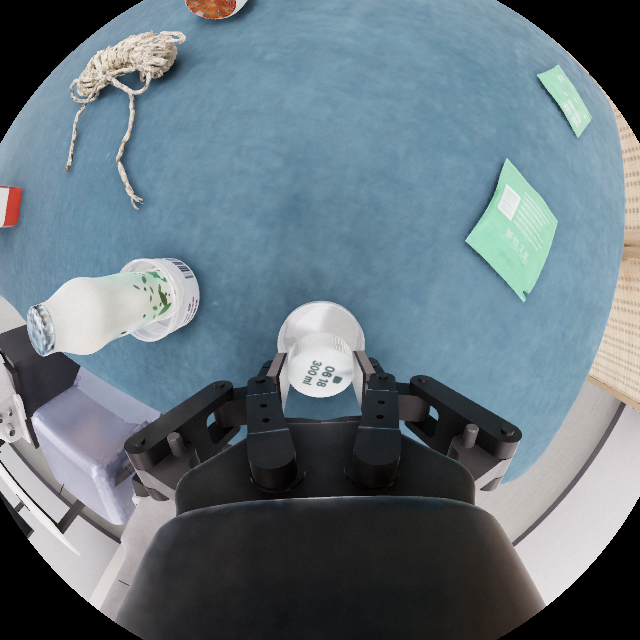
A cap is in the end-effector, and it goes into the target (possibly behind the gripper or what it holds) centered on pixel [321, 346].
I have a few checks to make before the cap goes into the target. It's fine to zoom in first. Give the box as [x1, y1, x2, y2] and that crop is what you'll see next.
[280, 240, 450, 410]
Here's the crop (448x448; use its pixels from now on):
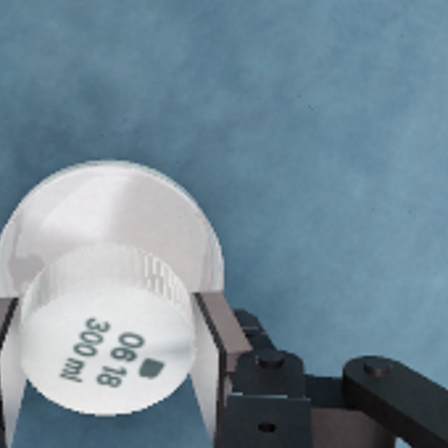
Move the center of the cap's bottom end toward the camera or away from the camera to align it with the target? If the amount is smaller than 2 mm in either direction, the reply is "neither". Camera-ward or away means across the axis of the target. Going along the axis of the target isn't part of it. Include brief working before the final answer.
Leading end at (106, 309), target at (108, 281)
Gap along the axis ≈ 11.0 mm
Pushed straight in, it lands at (106, 293)
Its miss has a component of 12.4 px away from the camera
Scale that way ≈ 3.62 px/mm
Offset = 12.4 / 3.62 = 3.4 mm
=> Toward
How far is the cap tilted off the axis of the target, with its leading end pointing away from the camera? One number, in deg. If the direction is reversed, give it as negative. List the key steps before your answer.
If it were straight, the cap would be seen about 22° from end-on
It's seen about 38° from end-on
Its back end leans 38 - 22 = 16° away from the camera, so its leading end points toward the camera
=> -16
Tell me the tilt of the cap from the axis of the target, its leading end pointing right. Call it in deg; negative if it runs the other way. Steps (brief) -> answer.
Leading end at (106, 309)
10 mm back along its center line: (107, 335)
If it were straight, that would be at (106, 325)
The difference has a component of 1.2 px right
At about 4.34 px/mm, that's 1.2 / 4.34 = 0.3 mm
Its back end leans asin(0.3 / 10) = 2° that way, so its leading end points left
=> -2
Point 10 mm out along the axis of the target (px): (108, 295)
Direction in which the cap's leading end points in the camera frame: [-0.02, -0.49, 0.87]
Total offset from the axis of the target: 3.5 mm
